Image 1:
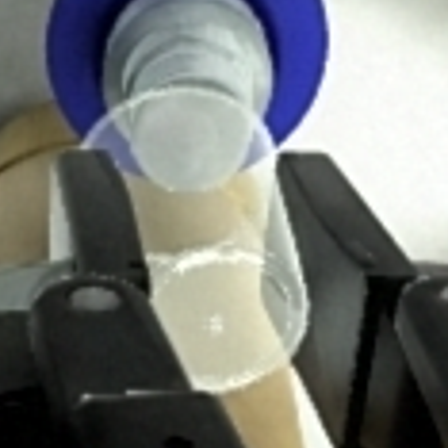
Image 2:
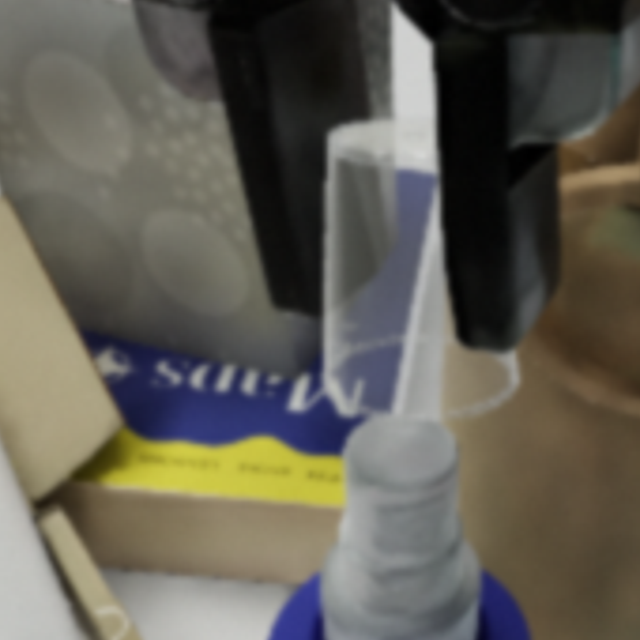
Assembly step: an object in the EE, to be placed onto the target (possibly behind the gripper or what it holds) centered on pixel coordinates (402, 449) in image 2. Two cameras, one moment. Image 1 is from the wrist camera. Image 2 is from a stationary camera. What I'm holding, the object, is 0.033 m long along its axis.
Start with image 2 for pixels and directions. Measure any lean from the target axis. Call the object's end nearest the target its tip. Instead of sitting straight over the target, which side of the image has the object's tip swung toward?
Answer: Right

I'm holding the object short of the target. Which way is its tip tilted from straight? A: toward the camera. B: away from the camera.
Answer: A

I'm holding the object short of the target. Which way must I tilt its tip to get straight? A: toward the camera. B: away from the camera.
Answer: B

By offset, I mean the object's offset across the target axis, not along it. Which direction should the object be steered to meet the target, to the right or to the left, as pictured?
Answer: It should be steered to the left.

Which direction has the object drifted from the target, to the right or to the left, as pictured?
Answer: It has drifted to the right.
